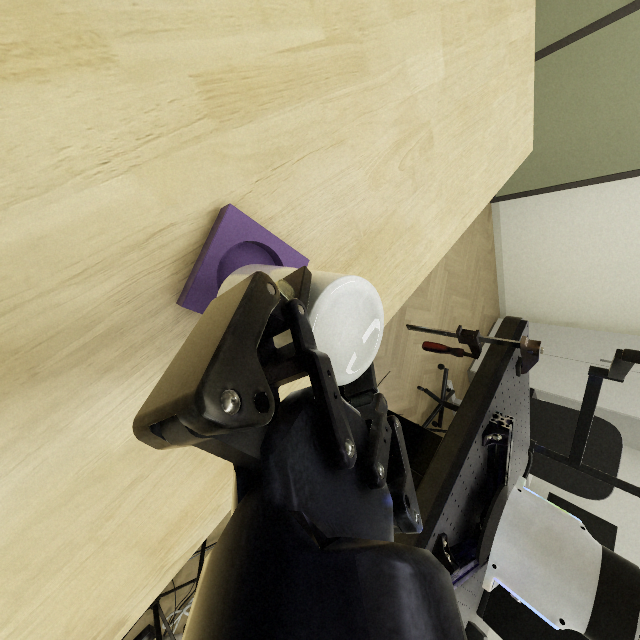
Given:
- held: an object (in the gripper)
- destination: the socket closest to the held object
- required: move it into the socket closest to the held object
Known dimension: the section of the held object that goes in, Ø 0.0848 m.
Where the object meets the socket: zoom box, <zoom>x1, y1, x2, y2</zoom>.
<zoom>120, 160, 400, 440</zoom>
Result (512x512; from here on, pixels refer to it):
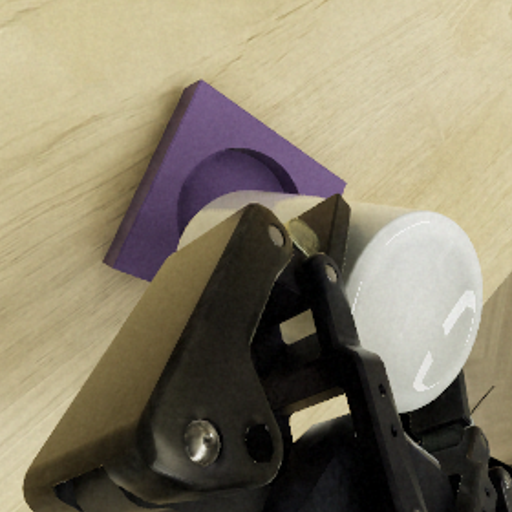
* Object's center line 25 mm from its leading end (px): (275, 275)

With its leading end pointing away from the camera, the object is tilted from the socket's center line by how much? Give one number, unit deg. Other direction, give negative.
0
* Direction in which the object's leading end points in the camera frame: [-0.64, -0.16, 0.75]
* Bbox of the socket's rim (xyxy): [176, 147, 303, 283]

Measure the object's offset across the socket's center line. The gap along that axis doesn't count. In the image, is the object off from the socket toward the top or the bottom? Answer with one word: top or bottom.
bottom

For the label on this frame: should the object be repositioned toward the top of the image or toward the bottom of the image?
Top
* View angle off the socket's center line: 24 deg
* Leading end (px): (253, 269)
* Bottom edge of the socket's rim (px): (235, 283)
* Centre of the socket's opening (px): (245, 217)

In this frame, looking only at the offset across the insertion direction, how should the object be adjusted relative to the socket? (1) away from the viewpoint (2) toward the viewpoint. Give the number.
1

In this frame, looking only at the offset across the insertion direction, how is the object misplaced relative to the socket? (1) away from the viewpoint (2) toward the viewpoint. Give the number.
2
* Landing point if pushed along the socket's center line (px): (219, 259)
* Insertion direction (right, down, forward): [-0.63, -0.16, 0.76]
